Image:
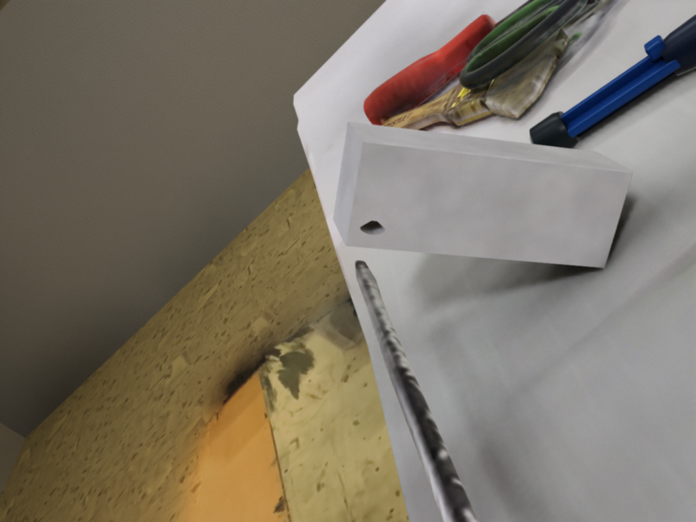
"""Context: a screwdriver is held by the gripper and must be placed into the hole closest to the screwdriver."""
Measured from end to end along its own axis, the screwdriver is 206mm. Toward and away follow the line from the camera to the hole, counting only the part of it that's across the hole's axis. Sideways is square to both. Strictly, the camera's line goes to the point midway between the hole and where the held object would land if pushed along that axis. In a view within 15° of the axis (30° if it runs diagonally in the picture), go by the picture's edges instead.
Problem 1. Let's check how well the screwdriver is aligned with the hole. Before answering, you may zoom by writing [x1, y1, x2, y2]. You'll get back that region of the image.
[290, 190, 400, 300]
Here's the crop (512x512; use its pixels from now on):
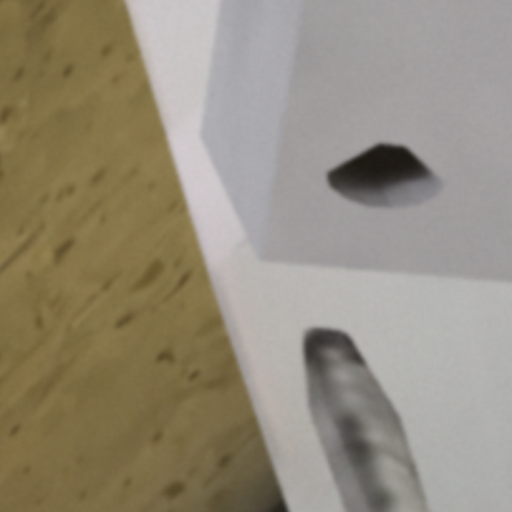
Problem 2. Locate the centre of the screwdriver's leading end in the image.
[324, 333]
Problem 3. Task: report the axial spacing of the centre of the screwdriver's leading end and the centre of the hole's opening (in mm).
10 mm
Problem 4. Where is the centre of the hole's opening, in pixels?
[386, 176]
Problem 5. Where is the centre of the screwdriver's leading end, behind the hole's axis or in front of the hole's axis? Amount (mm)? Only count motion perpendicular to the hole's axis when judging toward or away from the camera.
Behind, 3 mm
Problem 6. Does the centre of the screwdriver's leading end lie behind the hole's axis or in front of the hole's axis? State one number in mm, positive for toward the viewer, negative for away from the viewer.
-3
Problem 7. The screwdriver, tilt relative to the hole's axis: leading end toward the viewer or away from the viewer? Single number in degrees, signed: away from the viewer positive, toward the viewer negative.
+2
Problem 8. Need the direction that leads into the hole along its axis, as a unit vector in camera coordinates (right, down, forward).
[-0.17, -0.38, 0.91]
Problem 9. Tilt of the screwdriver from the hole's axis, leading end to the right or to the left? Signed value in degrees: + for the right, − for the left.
+2
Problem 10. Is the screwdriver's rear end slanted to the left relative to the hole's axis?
Yes
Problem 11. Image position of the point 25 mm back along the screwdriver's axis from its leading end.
[384, 495]
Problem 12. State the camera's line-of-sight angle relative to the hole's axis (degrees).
23°
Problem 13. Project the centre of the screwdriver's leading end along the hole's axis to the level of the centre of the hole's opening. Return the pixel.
[296, 275]
